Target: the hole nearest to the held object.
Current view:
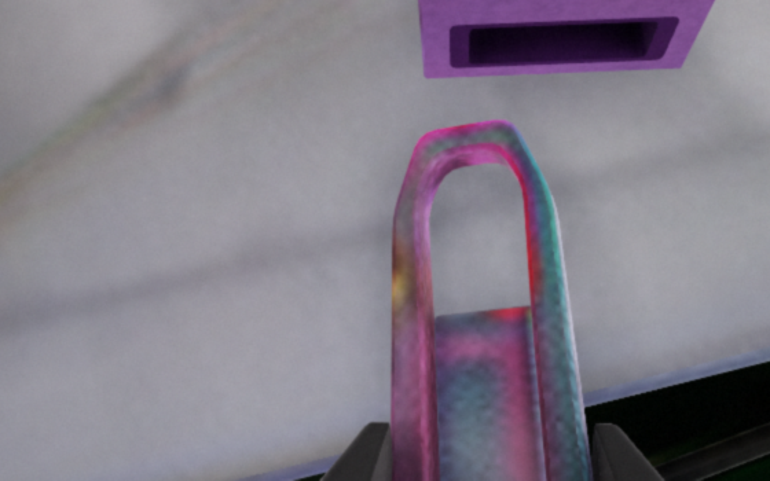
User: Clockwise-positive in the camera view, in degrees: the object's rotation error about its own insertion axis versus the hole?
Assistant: -15°
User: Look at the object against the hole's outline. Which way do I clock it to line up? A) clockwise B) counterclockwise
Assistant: A
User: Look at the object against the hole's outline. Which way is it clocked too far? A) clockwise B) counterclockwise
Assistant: B
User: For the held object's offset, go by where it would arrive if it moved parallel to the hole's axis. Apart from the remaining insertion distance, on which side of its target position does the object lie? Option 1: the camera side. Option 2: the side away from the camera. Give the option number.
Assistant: 2
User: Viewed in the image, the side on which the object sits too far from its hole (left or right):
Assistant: Left
